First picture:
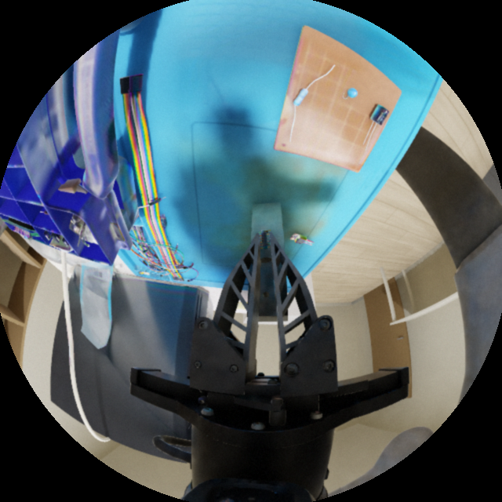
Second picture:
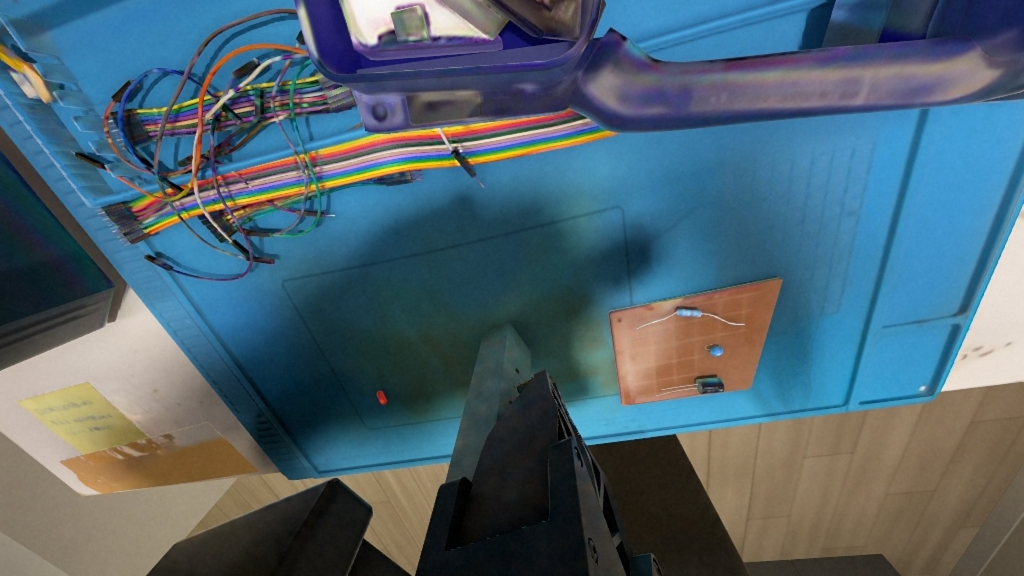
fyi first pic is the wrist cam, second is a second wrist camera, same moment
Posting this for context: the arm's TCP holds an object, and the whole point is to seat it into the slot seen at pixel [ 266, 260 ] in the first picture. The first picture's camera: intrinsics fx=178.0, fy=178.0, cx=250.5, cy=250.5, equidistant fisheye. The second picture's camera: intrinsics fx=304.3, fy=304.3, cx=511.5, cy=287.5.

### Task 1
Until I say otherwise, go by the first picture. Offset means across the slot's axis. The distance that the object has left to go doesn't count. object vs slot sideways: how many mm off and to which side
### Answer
1.6 mm, right
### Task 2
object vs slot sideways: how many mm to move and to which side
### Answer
1.6 mm, left
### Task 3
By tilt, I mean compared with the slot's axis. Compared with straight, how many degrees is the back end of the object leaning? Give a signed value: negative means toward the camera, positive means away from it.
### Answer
+7°
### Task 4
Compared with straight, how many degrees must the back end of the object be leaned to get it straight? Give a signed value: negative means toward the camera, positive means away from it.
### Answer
-7°
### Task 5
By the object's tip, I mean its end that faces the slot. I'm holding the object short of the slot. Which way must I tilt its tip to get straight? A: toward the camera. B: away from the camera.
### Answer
B
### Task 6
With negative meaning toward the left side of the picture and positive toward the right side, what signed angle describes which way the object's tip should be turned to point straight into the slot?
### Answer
+5°
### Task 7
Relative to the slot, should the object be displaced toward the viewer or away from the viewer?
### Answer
Toward the viewer
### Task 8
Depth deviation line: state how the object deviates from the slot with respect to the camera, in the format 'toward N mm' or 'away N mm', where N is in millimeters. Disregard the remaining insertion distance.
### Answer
away 9.0 mm
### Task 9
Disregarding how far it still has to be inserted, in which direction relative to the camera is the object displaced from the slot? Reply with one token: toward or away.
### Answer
away
